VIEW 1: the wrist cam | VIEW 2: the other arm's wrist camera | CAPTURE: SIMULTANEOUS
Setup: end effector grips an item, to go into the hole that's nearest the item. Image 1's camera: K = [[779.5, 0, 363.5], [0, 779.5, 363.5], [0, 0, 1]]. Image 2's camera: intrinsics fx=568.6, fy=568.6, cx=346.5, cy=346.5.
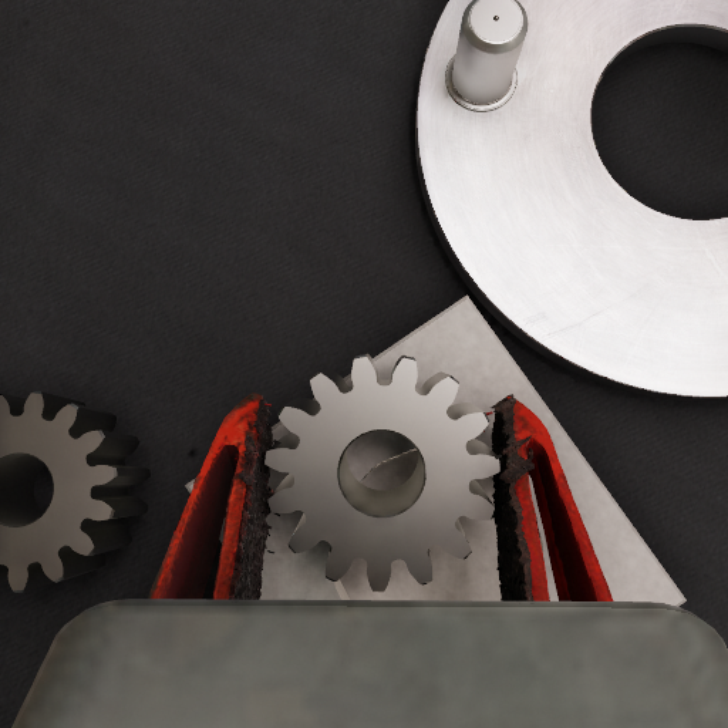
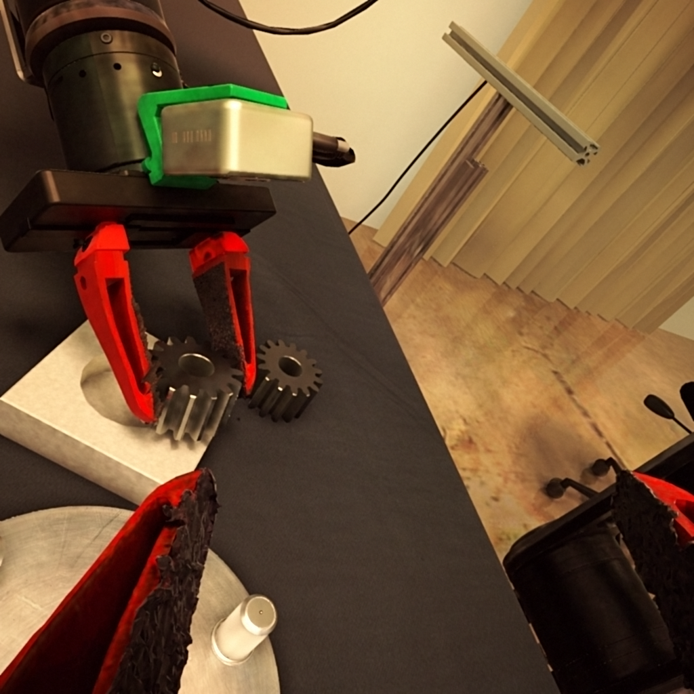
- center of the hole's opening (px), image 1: [436, 553]
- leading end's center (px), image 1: [382, 454]
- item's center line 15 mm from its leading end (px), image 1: [382, 464]
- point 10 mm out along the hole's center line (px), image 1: [440, 558]
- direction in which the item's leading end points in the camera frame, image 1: [0.03, -0.02, 1.00]
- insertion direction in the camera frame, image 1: [0.02, 0.15, 0.99]
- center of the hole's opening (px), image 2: [133, 387]
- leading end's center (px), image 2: [181, 408]
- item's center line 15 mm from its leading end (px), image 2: [190, 383]
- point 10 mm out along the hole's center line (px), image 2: [139, 373]
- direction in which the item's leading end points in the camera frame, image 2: [-0.40, 0.78, 0.48]
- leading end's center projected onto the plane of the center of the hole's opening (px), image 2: [177, 415]
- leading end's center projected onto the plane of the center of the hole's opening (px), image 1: [382, 455]
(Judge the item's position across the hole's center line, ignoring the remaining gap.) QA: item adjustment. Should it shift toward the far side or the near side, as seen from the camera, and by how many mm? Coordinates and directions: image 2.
Far side, 5.2 mm
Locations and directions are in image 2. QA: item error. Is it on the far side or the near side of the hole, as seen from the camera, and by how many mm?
Near side, 5.2 mm
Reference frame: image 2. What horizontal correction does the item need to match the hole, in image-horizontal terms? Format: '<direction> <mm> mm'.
left 23.2 mm
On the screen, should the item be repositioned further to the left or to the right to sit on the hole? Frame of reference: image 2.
It should be repositioned further to the left.
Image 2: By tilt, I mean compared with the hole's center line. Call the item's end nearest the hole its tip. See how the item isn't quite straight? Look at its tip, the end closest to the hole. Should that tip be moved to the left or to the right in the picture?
Left
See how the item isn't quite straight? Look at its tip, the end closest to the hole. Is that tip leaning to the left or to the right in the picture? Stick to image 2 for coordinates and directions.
Right
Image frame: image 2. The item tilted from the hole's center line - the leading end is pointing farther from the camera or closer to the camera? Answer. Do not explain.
closer
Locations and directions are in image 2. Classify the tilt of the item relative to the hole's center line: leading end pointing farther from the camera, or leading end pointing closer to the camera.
closer
